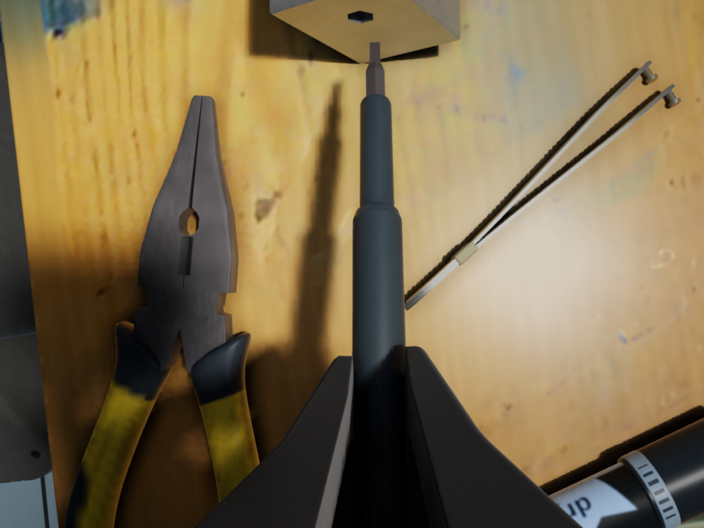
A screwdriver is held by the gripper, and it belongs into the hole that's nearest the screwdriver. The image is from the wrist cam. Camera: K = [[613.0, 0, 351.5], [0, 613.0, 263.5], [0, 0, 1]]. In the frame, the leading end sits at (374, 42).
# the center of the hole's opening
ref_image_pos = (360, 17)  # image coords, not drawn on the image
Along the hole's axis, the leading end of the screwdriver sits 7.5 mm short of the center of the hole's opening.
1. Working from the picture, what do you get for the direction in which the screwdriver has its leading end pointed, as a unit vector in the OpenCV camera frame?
[0.00, -0.92, 0.38]

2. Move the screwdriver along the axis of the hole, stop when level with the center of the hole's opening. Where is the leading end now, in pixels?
(374, 11)

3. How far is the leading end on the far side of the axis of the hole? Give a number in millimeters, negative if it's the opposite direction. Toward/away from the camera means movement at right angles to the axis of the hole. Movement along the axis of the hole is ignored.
-2.8

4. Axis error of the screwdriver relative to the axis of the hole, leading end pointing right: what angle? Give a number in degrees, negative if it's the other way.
0

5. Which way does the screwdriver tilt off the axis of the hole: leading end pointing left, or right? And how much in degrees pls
0 degrees

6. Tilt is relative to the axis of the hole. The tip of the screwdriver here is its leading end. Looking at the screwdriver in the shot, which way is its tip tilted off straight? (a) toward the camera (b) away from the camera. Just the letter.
b

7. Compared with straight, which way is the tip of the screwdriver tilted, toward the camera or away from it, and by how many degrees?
Away from the camera, 21°

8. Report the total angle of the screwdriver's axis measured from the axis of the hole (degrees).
21 degrees

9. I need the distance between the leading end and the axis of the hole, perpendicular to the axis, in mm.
4.4 mm
